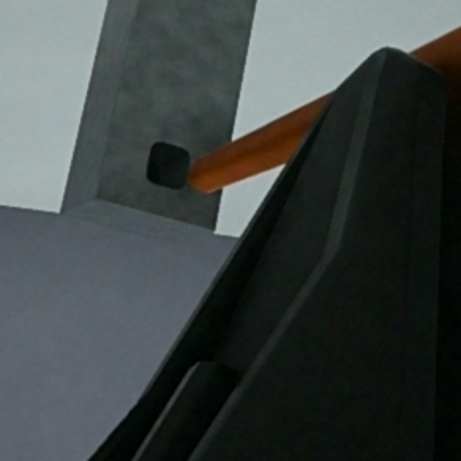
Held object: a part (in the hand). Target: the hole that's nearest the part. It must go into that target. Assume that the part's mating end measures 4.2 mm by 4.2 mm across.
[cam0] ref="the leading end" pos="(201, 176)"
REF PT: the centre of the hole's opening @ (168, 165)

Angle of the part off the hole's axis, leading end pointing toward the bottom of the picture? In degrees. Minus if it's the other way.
1

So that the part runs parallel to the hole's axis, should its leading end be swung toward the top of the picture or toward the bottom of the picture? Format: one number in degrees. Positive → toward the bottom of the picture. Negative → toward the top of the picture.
-1

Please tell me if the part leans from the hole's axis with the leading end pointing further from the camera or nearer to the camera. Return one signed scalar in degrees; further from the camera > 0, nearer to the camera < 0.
-1

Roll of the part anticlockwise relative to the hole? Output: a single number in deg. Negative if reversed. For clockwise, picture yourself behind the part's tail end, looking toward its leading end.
-14

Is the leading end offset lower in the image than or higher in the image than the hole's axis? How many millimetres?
3.1 mm lower

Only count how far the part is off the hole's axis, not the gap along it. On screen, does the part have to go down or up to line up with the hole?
Up

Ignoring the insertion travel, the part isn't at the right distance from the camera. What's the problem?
It's too far from the camera.

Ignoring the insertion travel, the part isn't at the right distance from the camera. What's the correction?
Bring it closer to the camera.
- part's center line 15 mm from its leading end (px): (250, 155)
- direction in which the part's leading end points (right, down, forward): [-0.44, 0.28, 0.85]
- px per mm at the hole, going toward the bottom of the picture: 7.2
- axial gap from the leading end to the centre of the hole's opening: 4.3 mm
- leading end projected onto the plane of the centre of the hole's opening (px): (189, 181)
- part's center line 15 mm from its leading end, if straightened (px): (249, 157)
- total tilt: 1 degree
